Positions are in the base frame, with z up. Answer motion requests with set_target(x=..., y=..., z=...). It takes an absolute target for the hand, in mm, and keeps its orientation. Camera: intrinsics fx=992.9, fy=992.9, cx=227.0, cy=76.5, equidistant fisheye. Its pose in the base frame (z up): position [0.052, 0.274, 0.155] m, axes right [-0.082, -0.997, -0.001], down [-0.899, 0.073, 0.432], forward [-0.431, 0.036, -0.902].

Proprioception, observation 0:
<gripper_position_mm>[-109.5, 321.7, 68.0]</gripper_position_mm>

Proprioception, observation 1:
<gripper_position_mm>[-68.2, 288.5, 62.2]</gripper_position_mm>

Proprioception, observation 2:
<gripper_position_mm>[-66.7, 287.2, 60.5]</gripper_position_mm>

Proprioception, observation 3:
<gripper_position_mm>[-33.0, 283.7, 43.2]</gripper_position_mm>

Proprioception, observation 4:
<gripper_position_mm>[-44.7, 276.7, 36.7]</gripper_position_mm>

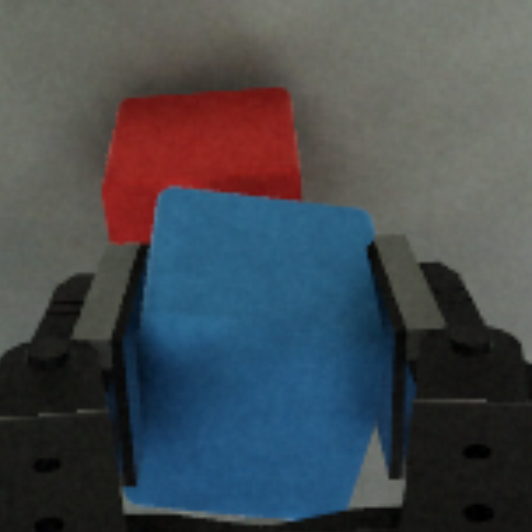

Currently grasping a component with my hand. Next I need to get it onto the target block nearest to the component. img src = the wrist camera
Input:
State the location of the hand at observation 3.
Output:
[-33.0, 283.7, 43.2]

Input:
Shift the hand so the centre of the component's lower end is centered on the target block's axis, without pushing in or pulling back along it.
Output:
set_target(x=-52.7, y=284.6, z=36.7)
